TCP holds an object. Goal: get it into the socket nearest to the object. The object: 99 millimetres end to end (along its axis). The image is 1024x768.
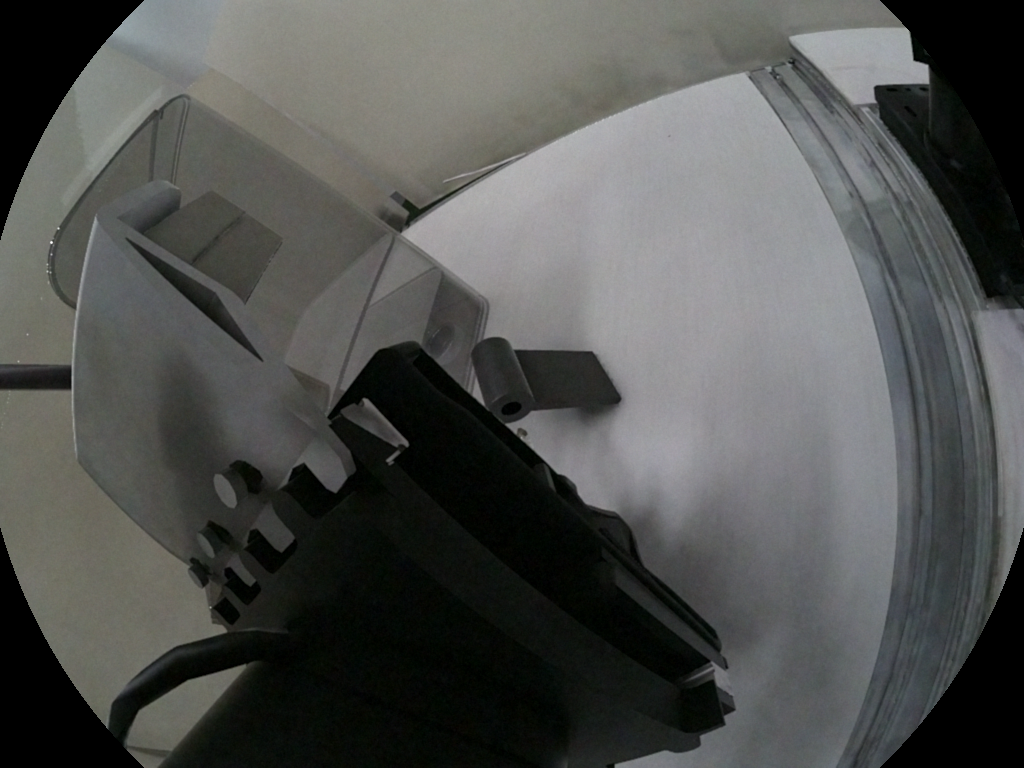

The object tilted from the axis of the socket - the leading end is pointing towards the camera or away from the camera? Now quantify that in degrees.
Away, 7°

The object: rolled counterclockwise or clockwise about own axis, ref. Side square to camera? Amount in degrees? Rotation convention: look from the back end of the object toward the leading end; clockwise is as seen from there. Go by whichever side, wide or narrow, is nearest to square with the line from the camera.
Can't tell exactly from this view: somewhere between 36° clockwise and 4° clockwise. A closer look or another angle would help.

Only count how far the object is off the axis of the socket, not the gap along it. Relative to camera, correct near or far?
Near

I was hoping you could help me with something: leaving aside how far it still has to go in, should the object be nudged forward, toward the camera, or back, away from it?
forward

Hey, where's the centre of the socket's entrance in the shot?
[511, 408]

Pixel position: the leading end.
[519, 428]

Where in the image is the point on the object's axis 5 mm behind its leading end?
[522, 436]

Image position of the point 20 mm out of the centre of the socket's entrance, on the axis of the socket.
[522, 440]

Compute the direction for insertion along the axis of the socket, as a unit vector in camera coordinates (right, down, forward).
[-0.27, -0.71, 0.65]

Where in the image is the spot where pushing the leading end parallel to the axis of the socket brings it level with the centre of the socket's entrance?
[515, 416]

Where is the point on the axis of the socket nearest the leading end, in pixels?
[515, 421]
